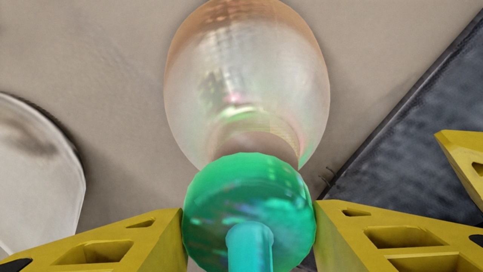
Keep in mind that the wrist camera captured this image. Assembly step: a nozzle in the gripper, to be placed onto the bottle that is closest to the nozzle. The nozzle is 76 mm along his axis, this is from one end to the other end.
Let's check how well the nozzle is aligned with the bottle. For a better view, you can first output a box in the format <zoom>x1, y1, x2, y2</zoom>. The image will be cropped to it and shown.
<zoom>100, 52, 320, 272</zoom>
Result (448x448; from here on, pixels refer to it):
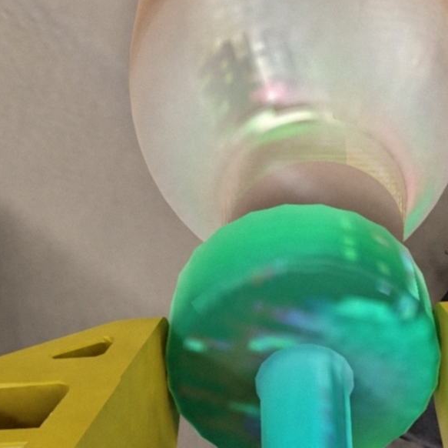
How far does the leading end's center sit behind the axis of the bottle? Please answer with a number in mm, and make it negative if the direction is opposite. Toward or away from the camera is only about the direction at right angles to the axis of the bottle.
2.6
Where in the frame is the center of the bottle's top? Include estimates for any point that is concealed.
(316, 238)
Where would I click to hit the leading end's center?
(299, 311)
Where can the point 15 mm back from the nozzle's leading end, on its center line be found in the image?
(305, 395)
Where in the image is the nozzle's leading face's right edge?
(427, 300)
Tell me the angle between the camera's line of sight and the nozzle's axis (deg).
37
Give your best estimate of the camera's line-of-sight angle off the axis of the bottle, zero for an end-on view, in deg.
33
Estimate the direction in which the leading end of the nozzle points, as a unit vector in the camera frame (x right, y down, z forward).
[-0.03, -0.46, 0.89]
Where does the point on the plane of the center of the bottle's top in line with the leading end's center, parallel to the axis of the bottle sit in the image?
(295, 256)
